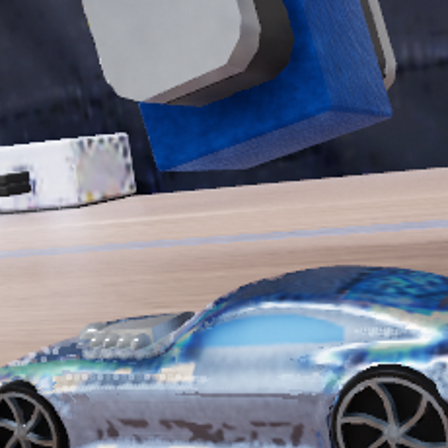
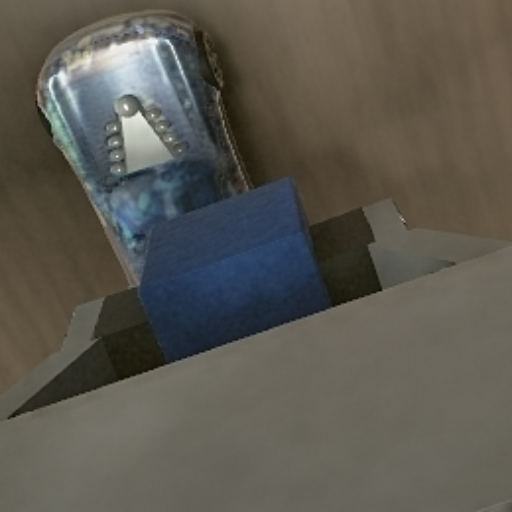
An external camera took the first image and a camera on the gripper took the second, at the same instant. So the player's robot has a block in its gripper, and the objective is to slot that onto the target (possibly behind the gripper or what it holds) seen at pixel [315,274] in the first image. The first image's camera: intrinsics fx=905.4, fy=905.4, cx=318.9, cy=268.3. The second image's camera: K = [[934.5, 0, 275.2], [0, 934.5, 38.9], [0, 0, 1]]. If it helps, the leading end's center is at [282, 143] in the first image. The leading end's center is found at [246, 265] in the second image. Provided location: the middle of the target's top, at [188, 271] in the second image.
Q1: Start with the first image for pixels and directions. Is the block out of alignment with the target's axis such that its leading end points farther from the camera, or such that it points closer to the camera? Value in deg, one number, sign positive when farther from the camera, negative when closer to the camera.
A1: -9

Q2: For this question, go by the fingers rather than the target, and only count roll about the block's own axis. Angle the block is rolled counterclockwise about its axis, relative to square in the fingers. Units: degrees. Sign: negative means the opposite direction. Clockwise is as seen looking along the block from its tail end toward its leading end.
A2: 1

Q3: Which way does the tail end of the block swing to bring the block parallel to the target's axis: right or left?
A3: Right

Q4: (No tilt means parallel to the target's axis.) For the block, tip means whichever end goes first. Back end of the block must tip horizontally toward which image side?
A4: Right

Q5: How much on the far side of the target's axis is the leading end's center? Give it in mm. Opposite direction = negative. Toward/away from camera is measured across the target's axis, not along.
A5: 16

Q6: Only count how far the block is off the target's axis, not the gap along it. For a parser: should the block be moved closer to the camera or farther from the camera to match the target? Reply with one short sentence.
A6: It should be moved closer to the camera.
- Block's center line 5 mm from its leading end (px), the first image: [271, 107]
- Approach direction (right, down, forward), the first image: [0.12, 0.98, 0.16]
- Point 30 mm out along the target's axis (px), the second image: [182, 389]
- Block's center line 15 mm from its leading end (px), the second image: [248, 306]
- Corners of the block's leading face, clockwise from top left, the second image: [150, 225], [291, 174], [340, 305], [202, 354]
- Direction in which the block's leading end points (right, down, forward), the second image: [-0.05, -0.18, 0.98]
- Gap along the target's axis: 15 mm
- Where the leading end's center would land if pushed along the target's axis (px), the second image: [244, 213]
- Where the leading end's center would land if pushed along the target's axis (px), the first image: [296, 256]

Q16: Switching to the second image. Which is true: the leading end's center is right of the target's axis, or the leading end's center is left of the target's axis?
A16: Right

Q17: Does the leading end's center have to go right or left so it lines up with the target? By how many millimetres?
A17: 10 mm left
